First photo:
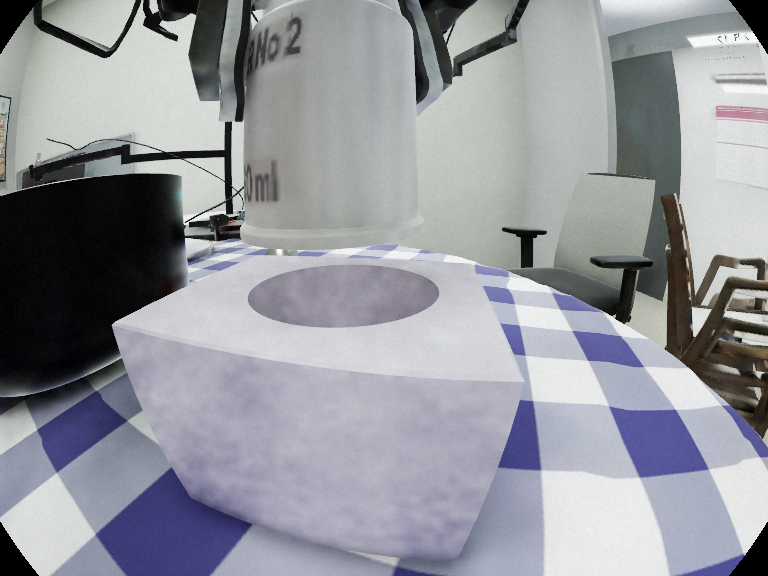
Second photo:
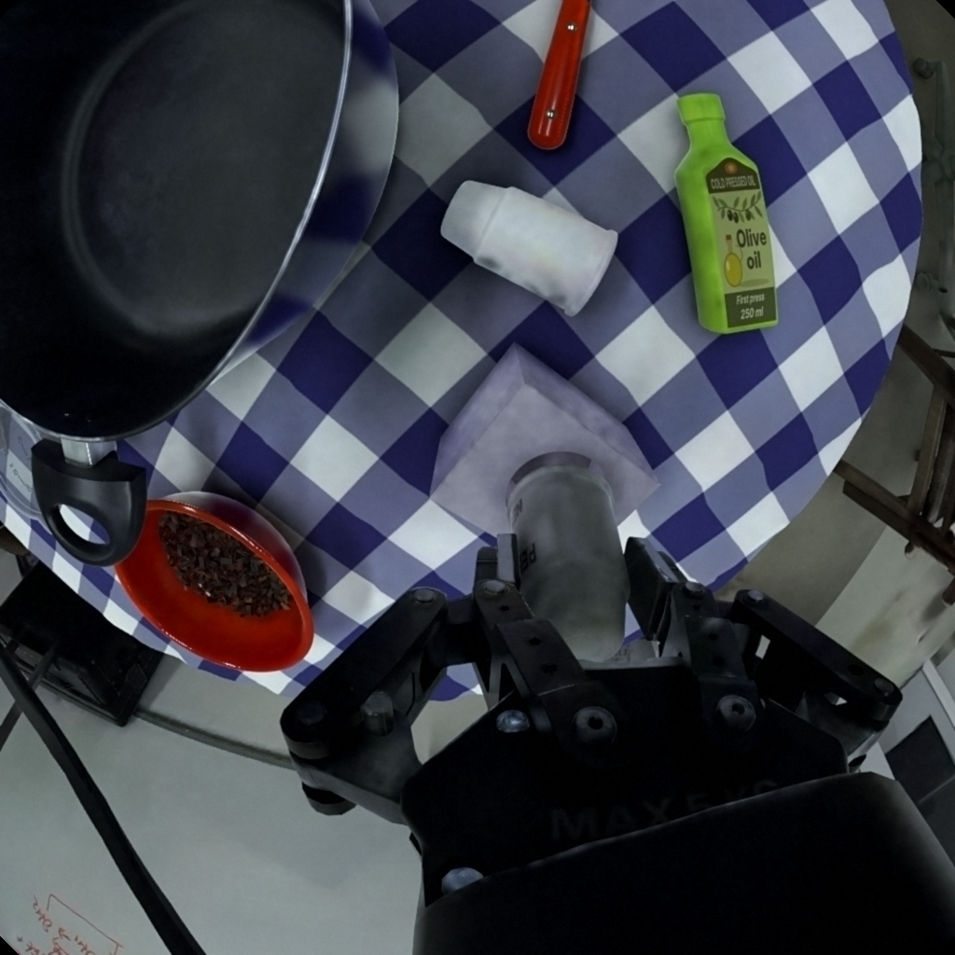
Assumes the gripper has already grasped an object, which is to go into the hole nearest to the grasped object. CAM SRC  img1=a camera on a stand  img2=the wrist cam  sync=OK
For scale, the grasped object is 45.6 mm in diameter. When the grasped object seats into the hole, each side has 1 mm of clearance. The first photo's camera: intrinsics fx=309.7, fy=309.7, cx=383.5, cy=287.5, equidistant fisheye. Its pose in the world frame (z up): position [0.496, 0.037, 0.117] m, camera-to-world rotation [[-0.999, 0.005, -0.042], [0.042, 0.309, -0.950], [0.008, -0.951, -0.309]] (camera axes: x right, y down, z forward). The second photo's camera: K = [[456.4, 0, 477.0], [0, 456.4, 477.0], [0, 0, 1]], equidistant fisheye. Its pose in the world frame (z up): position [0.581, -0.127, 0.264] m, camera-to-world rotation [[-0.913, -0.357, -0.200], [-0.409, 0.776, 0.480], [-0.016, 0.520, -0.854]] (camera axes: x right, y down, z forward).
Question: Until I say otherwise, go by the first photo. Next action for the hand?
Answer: Tilt the object's tail end 3.4 deg to the far side, pivoting on its leading end. Shift the object 2 mm right and 4 mm to the near side. Then guide it straight in.
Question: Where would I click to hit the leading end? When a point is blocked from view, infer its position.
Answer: [332, 227]
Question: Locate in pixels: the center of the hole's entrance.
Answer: [343, 287]
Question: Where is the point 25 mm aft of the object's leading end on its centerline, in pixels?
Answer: [330, 128]
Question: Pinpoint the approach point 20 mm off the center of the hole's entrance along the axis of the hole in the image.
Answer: [341, 206]
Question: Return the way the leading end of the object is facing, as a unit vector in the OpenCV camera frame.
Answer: [0.00, 0.93, 0.37]
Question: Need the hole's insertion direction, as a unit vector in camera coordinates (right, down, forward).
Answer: [-0.01, 0.95, 0.31]
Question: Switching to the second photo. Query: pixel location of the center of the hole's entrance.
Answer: [557, 497]
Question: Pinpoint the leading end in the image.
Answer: [560, 508]
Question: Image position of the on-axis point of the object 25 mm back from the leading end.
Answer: [566, 548]
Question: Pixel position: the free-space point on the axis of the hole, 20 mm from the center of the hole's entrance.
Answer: [563, 524]
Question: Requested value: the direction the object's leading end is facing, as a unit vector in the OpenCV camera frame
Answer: [0.05, -0.56, 0.82]
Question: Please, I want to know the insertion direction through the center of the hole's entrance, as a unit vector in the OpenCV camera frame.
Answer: [0.02, -0.52, 0.85]
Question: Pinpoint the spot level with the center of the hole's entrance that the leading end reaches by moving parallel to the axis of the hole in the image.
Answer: [556, 489]
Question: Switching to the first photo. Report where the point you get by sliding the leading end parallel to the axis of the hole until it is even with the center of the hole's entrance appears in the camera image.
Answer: [334, 283]
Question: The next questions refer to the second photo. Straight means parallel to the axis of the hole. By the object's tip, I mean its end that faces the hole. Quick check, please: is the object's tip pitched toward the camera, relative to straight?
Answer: Yes
